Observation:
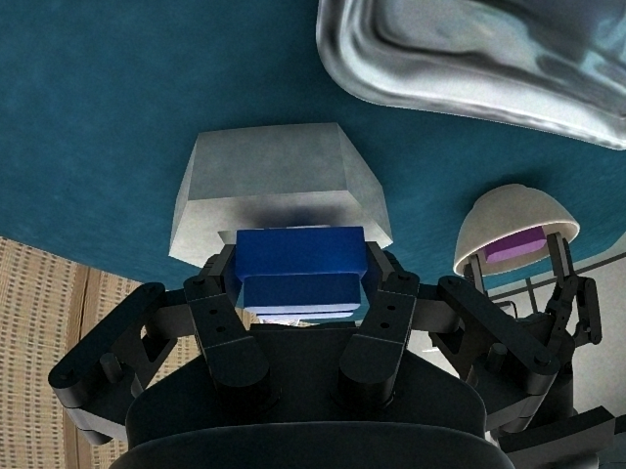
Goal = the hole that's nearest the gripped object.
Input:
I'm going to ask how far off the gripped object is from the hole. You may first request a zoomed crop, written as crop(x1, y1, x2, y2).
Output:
crop(190, 90, 480, 380)
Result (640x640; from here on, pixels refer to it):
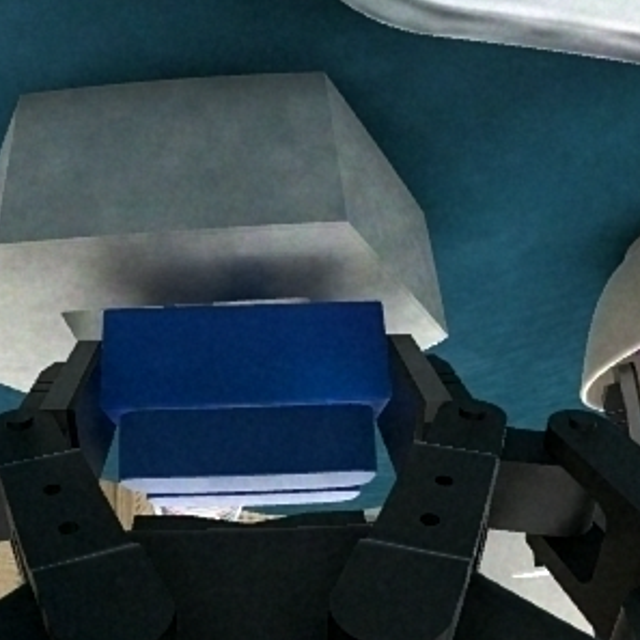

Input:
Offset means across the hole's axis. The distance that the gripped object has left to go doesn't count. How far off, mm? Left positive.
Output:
-13.8 mm

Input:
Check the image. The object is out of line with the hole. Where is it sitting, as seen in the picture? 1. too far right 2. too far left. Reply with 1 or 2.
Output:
1

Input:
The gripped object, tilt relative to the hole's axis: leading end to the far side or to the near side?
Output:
Near side

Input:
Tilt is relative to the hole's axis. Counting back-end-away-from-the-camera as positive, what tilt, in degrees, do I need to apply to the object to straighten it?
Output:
-4.2 degrees

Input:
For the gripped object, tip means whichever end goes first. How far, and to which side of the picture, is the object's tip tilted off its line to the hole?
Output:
1.7° to the right

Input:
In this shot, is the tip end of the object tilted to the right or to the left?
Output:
It's tilted to the right.

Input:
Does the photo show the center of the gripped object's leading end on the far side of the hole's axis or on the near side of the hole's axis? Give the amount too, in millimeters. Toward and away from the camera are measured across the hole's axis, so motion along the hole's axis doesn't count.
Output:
24.8 mm to the near side

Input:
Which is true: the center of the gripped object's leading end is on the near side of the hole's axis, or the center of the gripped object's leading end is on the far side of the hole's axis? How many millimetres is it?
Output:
24.8 mm to the near side

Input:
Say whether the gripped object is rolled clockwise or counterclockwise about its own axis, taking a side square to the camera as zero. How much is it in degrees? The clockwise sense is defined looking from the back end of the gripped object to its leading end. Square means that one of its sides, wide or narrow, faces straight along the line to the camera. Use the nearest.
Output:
0.8 degrees counterclockwise

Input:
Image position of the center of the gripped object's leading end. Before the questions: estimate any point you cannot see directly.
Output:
[245, 348]

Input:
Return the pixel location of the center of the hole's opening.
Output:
[194, 354]

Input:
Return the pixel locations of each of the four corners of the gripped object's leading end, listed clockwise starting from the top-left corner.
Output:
[102, 306], [383, 298], [349, 378], [146, 384]

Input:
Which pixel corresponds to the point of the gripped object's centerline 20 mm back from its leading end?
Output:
[247, 426]

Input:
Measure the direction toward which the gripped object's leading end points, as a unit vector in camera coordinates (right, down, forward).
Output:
[-0.04, -0.93, 0.36]

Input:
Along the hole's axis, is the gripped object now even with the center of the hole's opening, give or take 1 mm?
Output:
No

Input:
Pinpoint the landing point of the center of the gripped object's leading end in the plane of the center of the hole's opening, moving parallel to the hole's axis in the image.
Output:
[243, 315]
